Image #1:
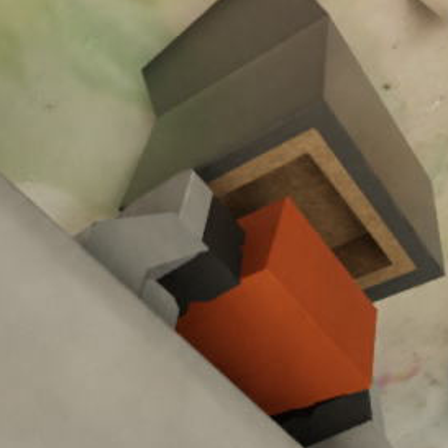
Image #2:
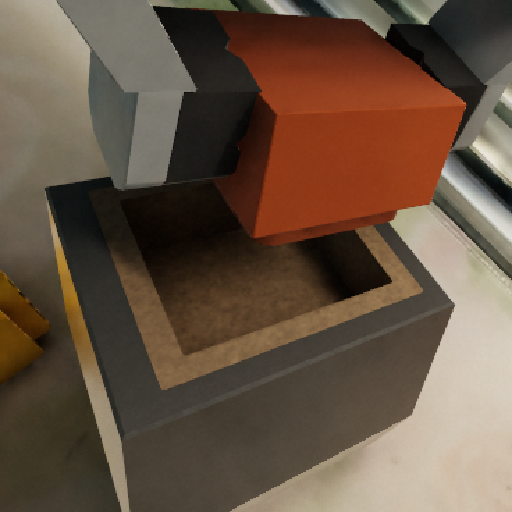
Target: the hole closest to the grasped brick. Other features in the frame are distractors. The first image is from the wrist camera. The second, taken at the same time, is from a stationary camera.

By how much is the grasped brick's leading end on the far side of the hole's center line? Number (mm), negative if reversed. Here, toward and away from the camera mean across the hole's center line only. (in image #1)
-5.6
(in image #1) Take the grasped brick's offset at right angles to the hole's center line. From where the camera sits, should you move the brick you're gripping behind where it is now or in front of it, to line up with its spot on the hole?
Behind
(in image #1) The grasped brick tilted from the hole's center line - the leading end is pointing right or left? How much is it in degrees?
6° right
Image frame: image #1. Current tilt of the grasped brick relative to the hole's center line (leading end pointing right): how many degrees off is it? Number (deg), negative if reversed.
6
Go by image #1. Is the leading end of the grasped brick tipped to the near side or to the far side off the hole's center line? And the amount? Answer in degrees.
3° to the far side
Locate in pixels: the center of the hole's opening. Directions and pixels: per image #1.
(284, 244)
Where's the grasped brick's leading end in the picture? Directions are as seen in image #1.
(273, 268)
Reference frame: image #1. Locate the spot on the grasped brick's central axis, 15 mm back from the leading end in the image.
(259, 321)
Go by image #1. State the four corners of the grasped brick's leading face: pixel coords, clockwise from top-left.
(183, 246), (289, 195), (362, 289), (261, 327)
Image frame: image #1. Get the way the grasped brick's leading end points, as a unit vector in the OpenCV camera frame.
[0.11, -0.67, 0.74]
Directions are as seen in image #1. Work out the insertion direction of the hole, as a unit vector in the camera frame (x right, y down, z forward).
[0.02, -0.72, 0.69]
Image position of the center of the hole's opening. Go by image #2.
(256, 241)
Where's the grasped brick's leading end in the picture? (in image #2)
(298, 186)
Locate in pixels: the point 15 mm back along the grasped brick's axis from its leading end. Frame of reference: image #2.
(315, 109)
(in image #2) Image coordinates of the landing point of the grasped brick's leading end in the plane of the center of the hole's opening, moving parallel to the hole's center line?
(290, 242)
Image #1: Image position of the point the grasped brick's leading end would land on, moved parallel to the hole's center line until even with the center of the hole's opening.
(279, 224)
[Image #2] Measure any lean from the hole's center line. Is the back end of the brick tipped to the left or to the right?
right
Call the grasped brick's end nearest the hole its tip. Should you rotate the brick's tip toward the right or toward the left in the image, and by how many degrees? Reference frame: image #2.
Toward the right, 4°
